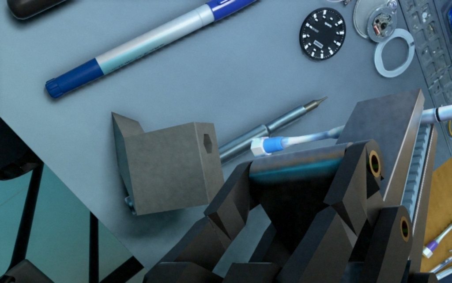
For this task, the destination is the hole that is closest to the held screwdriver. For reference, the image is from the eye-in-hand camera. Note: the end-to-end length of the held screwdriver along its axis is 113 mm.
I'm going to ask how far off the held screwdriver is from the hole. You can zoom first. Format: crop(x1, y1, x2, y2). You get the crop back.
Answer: crop(180, 80, 340, 240)
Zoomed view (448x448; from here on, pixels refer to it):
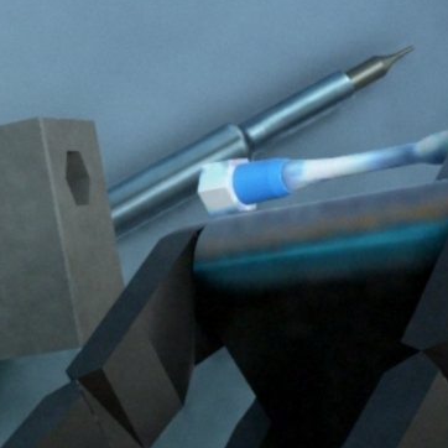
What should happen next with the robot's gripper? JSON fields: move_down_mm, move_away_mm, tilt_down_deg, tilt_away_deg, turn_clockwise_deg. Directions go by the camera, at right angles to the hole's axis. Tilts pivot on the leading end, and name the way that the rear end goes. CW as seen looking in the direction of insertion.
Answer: {"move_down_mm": -6.2, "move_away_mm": -1.6, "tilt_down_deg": 0, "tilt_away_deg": 18, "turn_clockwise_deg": 0}
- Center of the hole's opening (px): (78, 178)
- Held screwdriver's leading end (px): (213, 189)
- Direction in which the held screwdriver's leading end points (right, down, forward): [-0.77, 0.16, 0.62]
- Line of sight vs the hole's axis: 67.5°
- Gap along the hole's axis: 22.0 mm
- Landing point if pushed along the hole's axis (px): (88, 214)
